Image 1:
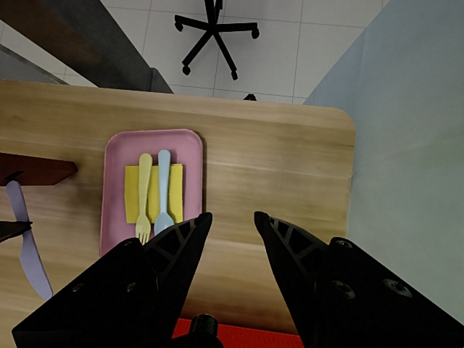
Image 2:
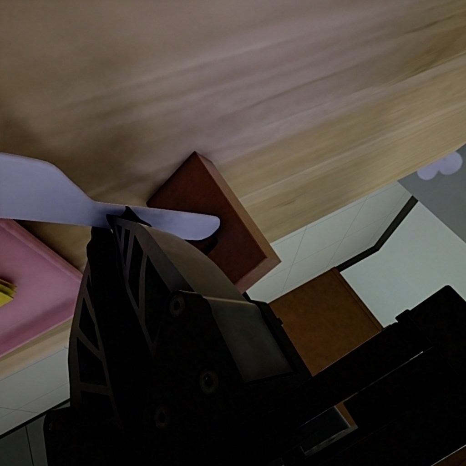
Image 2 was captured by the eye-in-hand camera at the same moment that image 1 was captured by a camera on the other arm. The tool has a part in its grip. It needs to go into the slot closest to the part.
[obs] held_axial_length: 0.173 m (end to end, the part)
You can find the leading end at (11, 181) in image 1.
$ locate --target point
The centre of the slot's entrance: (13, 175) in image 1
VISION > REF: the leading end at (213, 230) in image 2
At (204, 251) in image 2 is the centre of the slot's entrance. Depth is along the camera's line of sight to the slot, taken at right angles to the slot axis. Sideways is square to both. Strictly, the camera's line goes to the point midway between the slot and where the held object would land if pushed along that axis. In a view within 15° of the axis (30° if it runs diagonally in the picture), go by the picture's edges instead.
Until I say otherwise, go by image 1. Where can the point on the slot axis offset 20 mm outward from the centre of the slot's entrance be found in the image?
(19, 187)

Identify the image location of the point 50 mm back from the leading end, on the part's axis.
(19, 212)

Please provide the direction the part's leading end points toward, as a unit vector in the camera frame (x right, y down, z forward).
[-0.52, -0.83, 0.17]

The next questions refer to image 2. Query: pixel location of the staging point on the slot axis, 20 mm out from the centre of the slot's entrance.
(182, 246)

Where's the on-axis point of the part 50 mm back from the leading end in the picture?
(157, 221)

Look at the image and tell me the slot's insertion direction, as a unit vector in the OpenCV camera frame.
[0.52, 0.18, 0.84]

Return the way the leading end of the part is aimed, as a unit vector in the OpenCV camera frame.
[0.48, 0.08, 0.87]

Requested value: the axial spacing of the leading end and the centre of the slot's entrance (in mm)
2 mm

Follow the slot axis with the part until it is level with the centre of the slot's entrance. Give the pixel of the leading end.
(216, 231)

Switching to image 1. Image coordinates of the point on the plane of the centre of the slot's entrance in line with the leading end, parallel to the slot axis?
(10, 180)

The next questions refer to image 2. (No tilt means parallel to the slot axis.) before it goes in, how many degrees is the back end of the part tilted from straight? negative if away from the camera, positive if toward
+4.3°

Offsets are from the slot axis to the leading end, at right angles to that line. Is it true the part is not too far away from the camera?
Yes

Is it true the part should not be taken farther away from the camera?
No

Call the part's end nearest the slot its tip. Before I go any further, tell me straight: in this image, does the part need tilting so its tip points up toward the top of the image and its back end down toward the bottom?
No

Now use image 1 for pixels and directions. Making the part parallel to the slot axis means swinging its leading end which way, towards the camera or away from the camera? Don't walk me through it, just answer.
Towards

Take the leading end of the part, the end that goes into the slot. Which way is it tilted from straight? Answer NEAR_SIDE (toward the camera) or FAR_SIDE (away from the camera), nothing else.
FAR_SIDE

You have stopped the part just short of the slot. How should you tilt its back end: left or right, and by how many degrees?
Right, 4.6°

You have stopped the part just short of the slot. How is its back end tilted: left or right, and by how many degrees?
Left, 4.6°
